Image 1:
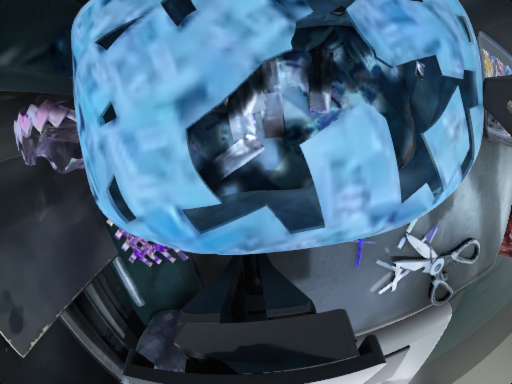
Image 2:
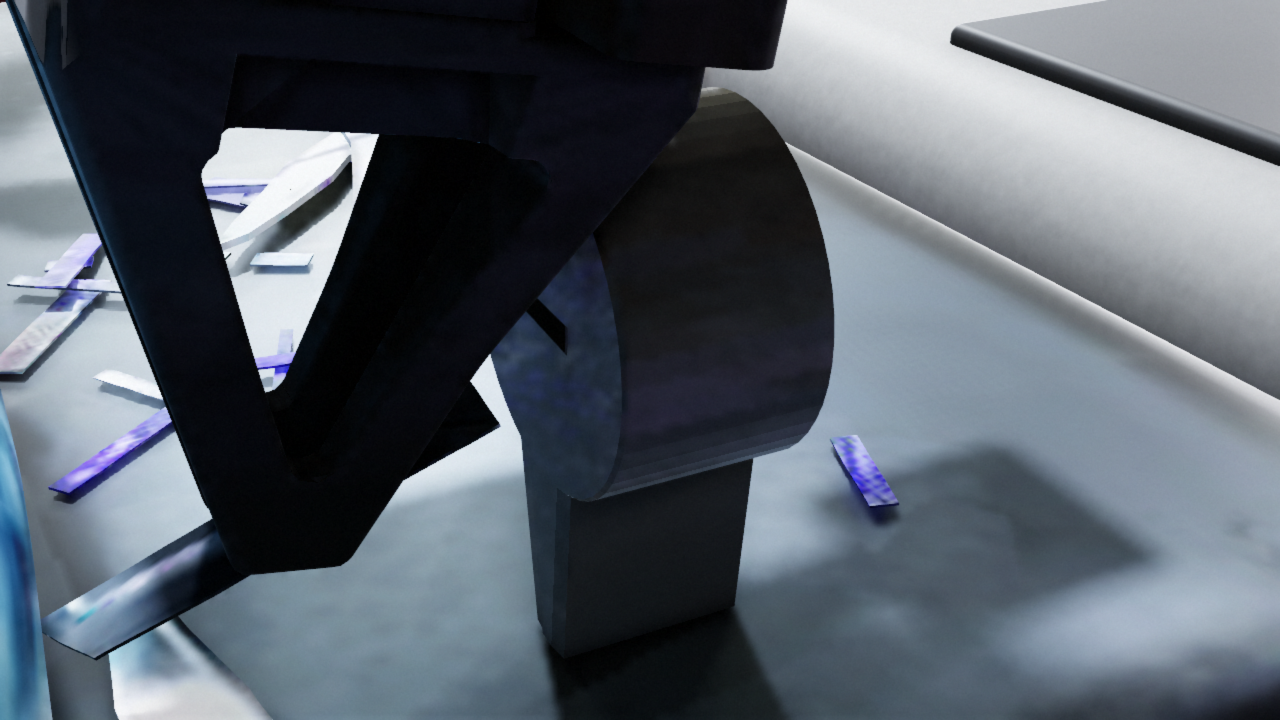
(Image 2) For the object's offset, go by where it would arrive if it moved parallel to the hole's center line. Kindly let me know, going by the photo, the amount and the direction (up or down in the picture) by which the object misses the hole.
Down, 9.3 mm
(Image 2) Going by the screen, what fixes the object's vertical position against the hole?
Bring it higher
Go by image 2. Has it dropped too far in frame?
Yes
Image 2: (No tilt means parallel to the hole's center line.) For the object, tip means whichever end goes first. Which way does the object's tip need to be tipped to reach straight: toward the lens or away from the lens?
Away from the lens, by 11°.
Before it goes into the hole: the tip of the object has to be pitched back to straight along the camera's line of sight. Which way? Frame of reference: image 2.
Away from the lens
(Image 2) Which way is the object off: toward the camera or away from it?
Away from the camera, 4.4 mm.
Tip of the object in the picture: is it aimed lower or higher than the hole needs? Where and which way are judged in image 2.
higher
